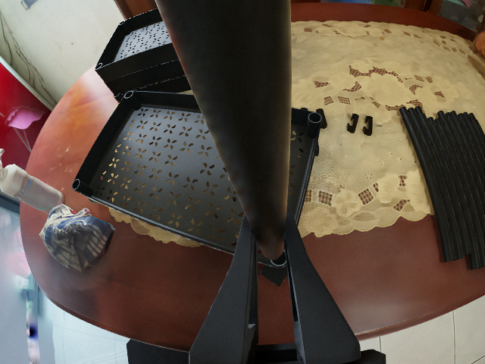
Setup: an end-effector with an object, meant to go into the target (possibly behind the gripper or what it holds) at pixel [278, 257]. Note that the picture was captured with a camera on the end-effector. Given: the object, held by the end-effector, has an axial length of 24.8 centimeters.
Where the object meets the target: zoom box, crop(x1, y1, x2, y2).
crop(210, 220, 310, 320)
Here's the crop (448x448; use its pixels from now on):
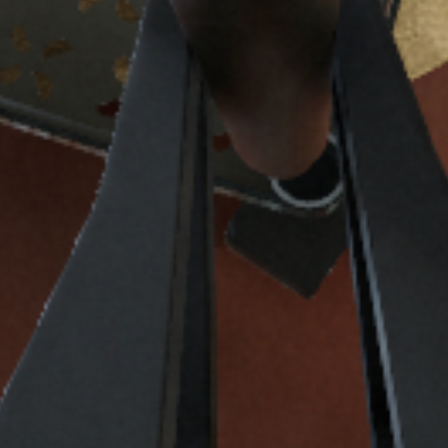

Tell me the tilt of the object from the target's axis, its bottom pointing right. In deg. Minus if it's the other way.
-0.6

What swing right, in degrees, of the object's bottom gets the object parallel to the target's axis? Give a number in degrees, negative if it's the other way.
0.6
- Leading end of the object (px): (282, 144)
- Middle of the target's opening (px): (309, 167)
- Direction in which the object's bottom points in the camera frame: [0.14, 0.42, 0.89]
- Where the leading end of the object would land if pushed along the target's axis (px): (287, 164)
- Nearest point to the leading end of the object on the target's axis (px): (307, 147)
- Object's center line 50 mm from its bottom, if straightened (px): (269, 92)
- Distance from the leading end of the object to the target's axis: 5 mm
